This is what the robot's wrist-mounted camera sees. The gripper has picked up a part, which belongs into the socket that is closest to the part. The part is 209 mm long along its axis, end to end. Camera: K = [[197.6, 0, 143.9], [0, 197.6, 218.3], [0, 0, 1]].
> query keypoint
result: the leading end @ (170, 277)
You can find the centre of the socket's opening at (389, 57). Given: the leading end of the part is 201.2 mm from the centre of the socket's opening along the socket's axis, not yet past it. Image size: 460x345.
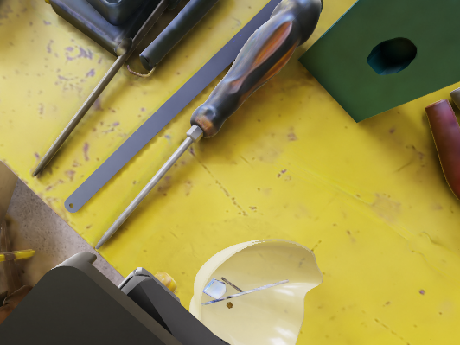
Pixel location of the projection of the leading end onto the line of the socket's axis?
(165, 272)
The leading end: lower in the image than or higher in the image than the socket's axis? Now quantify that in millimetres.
4.8 mm lower
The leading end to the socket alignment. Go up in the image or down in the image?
up
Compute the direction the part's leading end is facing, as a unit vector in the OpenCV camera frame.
[0.66, -0.75, -0.05]
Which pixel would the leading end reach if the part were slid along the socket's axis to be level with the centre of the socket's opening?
(396, 61)
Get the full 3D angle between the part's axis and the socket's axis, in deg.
4
